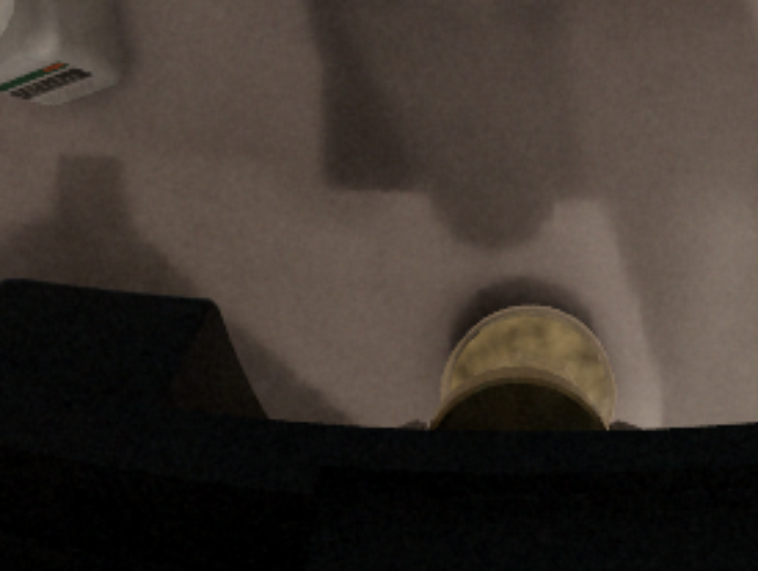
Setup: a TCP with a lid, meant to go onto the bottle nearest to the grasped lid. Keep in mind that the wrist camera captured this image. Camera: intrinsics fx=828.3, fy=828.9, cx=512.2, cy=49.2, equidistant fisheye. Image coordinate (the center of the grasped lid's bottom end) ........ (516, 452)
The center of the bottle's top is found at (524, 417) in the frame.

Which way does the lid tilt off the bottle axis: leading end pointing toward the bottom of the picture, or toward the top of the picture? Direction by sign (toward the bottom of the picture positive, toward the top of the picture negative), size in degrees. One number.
-3
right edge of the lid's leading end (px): (608, 450)
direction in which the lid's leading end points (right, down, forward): [-0.01, 0.16, 0.99]
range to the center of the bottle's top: 20.7 cm
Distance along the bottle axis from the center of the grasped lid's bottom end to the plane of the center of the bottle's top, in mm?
Hard to tell from nearly end-on: about 29 to 50 mm. A look from the side would help.
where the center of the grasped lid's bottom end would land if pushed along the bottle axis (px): (524, 415)
